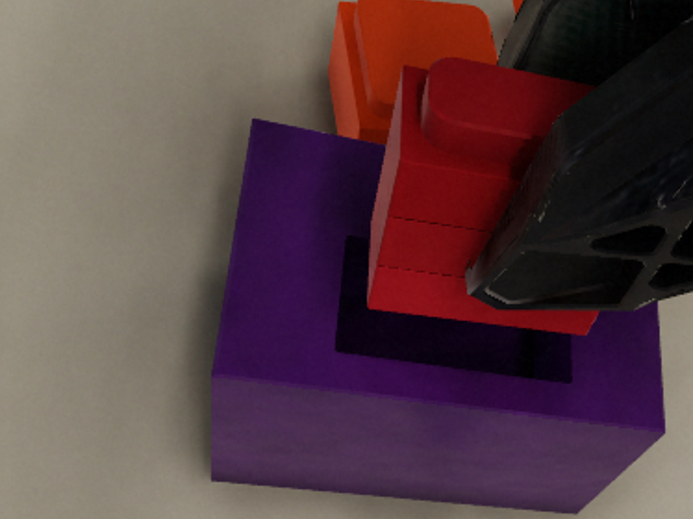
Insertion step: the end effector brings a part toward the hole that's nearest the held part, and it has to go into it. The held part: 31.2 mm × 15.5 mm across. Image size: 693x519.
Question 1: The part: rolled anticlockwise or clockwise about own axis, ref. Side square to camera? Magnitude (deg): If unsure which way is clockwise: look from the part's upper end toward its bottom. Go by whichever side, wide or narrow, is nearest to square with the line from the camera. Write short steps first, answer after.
Across its bottom, its midline runs from [368, 263] to [582, 293]
Square to the camera, that would run from [375, 238] to [580, 317]
So it's rolled about 17° anticlockwise
Answer: Anticlockwise, 17°
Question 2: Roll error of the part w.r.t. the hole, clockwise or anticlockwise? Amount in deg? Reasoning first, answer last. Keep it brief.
Across its bottom, its midline runs from [368, 263] to [582, 293]
Matched to the hole, that would run from [369, 261] to [582, 294]
So it's rolled about 1° anticlockwise
Answer: Anticlockwise, 1°
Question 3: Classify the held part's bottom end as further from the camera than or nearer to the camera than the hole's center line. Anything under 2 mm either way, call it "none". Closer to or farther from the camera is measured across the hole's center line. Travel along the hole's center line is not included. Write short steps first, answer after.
Bottom at [479, 278], hole at [460, 310]
Gap along the axis ≈ 9.3 mm
Pushed straight in, it lands at [464, 310]
Its miss has a component of 1.9 px further from the camera
Scale that way ≈ 5.6 px/mm
Offset = 1.9 / 5.6 = 0.3 mm
Answer: none
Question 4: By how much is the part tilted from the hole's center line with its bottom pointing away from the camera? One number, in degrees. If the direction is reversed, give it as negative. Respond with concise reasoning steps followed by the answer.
If it were straight, the part would be seen about 34° from end-on
It's seen about 40° from end-on
Its upper end leans 40 - 34 = 6° further from the camera, so its bottom points nearer to the camera
Answer: -6
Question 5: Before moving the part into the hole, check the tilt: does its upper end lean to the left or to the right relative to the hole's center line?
Left
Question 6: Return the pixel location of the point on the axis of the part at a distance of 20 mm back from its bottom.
[514, 183]
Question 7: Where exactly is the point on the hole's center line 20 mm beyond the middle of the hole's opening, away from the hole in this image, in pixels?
[493, 237]
